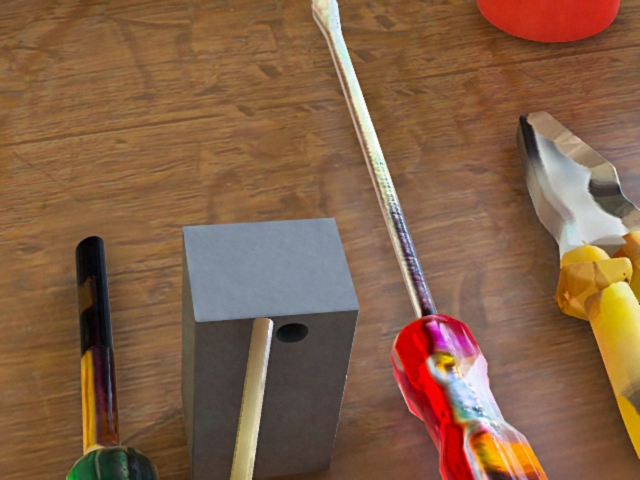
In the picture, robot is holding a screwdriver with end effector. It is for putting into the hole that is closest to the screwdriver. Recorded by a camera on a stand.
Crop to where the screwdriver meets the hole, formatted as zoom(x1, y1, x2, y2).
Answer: zoom(190, 230, 350, 390)
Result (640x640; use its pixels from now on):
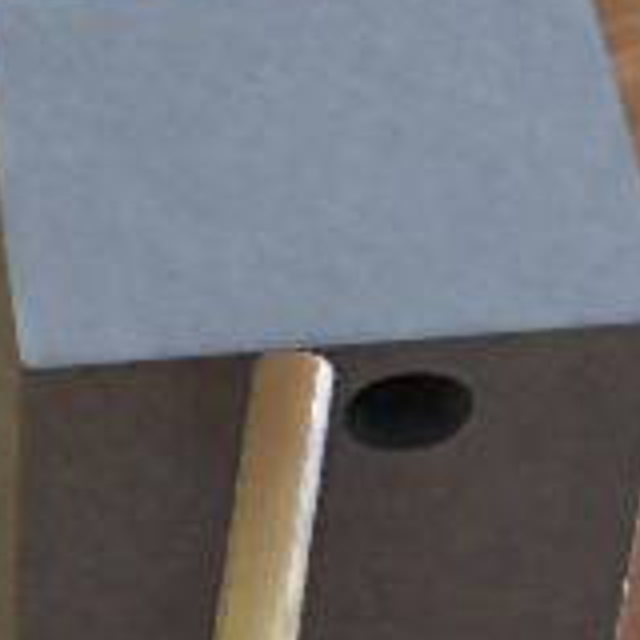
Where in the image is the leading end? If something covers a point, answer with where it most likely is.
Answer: [296, 364]
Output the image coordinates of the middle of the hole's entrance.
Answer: [407, 412]
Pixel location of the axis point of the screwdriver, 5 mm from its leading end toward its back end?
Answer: [280, 442]
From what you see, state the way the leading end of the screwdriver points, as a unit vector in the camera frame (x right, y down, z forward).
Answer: [0.15, -0.84, 0.52]
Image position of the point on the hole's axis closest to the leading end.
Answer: [416, 452]
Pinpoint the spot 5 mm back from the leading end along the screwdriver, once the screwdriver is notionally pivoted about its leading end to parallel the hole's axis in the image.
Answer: [309, 432]
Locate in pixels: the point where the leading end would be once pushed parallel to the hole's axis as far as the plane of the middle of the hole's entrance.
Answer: [288, 323]
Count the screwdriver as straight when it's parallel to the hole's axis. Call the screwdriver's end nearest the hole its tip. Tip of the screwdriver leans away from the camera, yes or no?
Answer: No
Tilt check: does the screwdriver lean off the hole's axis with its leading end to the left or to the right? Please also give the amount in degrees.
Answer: Right, 20.2°
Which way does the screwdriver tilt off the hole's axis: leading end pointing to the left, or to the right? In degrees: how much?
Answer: Right, 20.2°
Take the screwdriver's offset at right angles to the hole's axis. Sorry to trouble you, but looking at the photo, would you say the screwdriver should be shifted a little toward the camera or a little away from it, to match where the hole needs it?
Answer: away
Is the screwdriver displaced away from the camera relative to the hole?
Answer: No
